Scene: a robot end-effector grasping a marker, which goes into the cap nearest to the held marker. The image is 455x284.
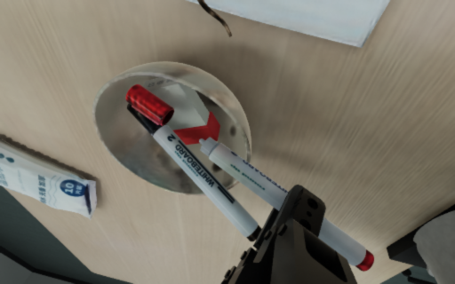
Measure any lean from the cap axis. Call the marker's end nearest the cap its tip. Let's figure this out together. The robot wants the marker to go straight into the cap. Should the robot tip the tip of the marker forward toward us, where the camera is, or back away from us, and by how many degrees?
Forward toward us, 7.4 degrees.
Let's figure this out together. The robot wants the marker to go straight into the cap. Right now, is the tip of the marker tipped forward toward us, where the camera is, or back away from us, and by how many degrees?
Back away from us, 7.4 degrees.
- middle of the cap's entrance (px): (168, 117)
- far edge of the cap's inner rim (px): (170, 118)
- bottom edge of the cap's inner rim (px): (162, 124)
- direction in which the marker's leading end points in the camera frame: [-0.80, -0.58, 0.17]
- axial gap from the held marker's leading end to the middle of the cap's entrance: 26.7 mm
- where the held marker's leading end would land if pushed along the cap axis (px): (167, 117)
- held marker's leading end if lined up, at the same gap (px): (200, 139)
